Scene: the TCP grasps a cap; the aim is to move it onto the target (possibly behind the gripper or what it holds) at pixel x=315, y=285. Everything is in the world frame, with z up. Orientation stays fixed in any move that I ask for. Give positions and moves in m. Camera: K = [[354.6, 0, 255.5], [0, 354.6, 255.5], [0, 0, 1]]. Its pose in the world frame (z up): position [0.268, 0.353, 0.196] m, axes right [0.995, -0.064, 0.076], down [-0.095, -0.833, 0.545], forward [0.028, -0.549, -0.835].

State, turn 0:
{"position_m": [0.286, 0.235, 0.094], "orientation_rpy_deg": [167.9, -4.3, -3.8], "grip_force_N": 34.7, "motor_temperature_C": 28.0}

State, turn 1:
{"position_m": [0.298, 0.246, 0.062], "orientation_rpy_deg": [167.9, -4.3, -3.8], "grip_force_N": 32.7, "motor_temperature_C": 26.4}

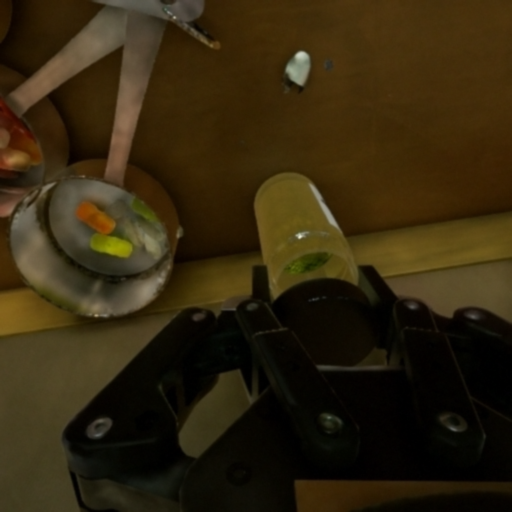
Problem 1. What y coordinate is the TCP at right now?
0.246

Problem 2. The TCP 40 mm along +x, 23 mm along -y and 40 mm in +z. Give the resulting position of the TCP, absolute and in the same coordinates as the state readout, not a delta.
[0.338, 0.223, 0.102]

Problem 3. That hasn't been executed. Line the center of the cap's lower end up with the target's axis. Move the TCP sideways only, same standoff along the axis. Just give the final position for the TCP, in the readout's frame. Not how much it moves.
[0.299, 0.254, 0.062]

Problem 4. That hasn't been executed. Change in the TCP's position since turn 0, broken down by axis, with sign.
[0.012, 0.011, -0.032]
